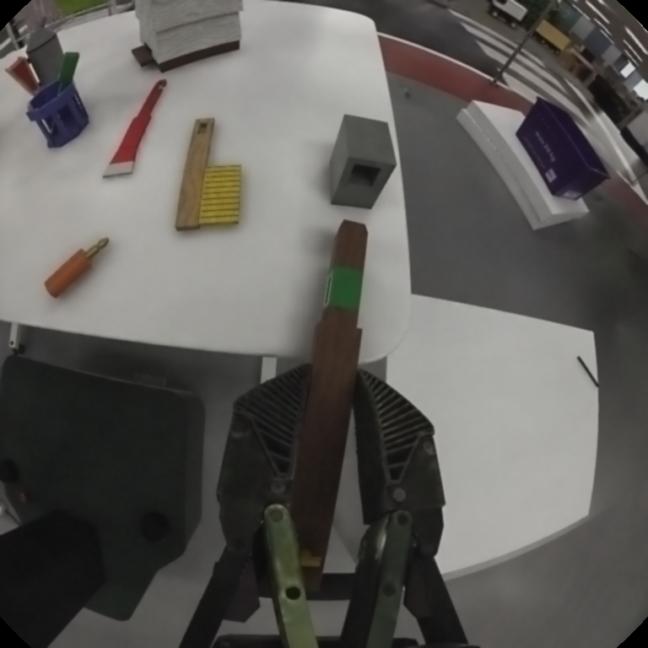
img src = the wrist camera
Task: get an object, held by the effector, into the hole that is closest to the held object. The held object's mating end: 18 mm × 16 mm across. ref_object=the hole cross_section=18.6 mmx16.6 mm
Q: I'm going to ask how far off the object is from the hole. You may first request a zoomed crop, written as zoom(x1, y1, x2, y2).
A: zoom(250, 130, 450, 330)
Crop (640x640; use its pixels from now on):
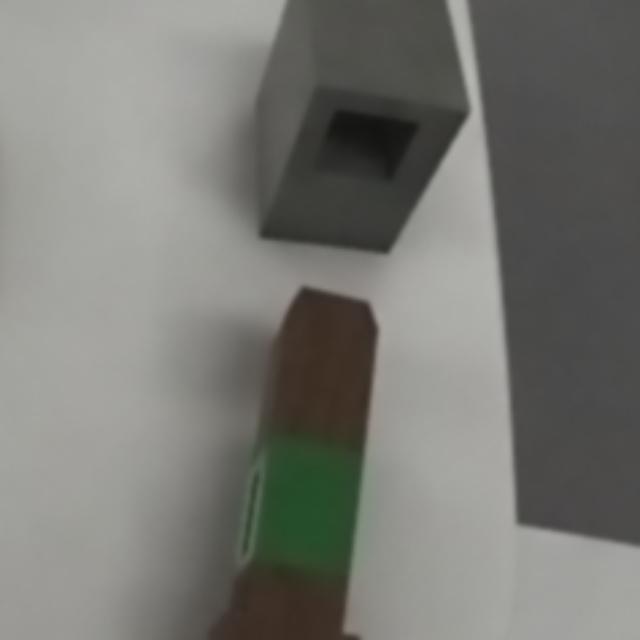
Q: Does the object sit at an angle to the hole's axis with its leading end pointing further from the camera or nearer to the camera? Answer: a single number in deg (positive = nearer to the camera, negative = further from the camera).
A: 1
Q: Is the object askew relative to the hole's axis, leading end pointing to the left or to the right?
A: Right
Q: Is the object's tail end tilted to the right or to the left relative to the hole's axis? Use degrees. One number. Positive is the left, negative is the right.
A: 9
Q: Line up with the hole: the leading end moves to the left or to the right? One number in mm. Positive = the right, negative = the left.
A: 10
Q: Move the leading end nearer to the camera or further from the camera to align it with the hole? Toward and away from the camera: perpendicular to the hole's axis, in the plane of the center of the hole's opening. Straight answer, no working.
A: Nearer
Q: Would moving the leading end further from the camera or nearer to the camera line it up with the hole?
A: Nearer
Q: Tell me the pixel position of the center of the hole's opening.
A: x=364, y=147
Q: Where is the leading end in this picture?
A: x=325, y=311
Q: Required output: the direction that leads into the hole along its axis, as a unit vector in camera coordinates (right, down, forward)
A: [-0.01, -0.97, 0.24]
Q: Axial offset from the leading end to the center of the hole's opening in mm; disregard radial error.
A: 34 mm
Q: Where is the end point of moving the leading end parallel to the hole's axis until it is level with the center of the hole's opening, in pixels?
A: x=316, y=169
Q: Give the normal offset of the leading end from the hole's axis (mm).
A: 12 mm
